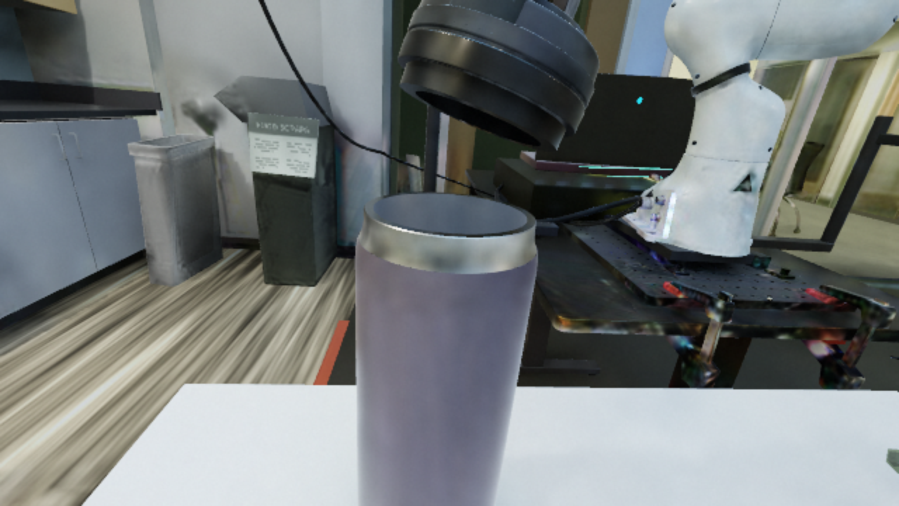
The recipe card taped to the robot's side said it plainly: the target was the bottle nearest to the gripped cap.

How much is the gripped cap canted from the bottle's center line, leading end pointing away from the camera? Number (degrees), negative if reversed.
-7
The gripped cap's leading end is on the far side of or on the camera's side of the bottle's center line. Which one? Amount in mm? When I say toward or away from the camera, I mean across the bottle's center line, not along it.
Hard to tell from this view: somewhere between 5.0 mm to the camera's side and 6.0 mm to the far side. I'd look again from closer, or from another side.
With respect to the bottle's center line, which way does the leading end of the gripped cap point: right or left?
Left
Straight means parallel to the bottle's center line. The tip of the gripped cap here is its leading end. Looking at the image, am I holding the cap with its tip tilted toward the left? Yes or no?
Yes
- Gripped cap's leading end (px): [478, 120]
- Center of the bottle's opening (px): [450, 210]
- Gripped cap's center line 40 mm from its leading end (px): [517, 20]
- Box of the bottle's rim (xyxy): [372, 193, 527, 234]
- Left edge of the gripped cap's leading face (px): [400, 87]
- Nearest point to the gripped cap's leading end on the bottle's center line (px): [458, 118]
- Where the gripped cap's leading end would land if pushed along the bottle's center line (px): [468, 212]
